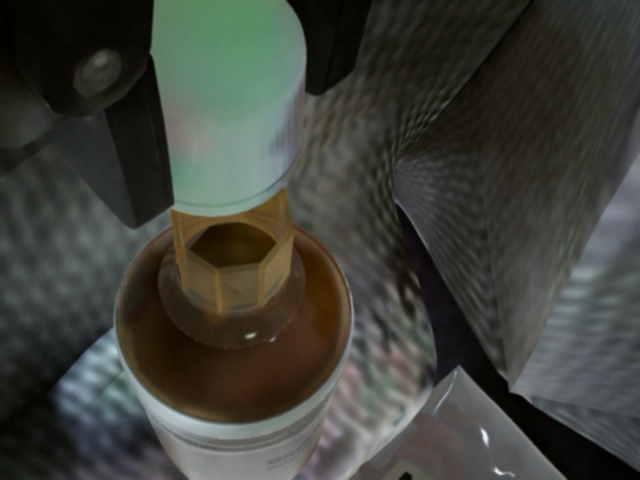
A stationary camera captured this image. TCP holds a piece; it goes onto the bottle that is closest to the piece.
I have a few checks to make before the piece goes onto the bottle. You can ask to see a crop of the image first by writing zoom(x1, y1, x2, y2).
zoom(0, 0, 380, 380)
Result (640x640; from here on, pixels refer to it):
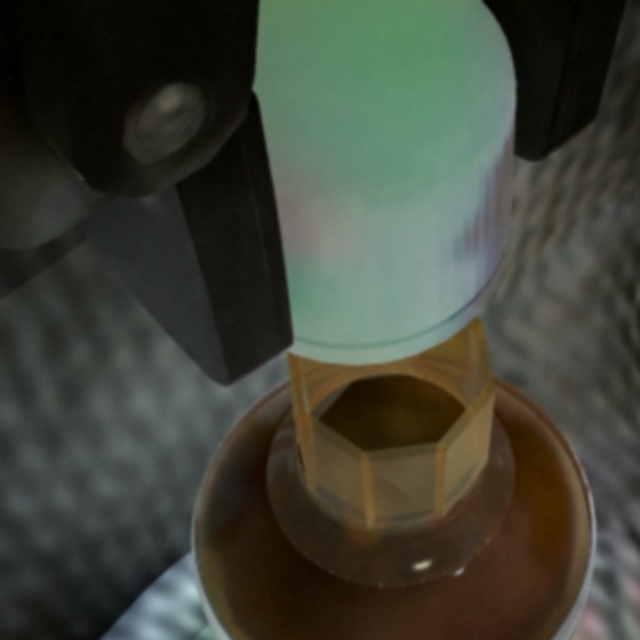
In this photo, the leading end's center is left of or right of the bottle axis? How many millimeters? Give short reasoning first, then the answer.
Leading end at (359,233), bottle at (391,367)
Gap along the axis ≈ 28.9 mm
Pushed straight on, it lands at (367,370)
Its miss has a component of 23.8 px left
Scale that way ≈ 8.38 px/mm
Offset = 23.8 / 8.38 = 2.8 mm
Answer: left, 2.8 mm
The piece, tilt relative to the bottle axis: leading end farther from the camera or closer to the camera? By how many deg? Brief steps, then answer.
If it were straight, the piece would be seen about 35° from end-on
It's seen about 37° from end-on
Its top leans 37 - 35 = 2° farther from the camera, so its leading end points closer to the camera
Answer: closer, 2°
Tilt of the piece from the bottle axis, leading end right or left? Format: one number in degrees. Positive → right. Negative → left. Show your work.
Leading end at (359,233)
20 mm back along its center line: (340,91)
If it were straight, that would be at (351,99)
The difference has a component of 10.8 px left
At about 11.82 px/mm, that's 10.8 / 11.82 = 0.9 mm
Its top leans asin(0.9 / 20) = 3° that way, so its leading end points right
Answer: 3
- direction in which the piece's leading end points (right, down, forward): [-0.04, 0.49, 0.87]
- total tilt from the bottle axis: 4°
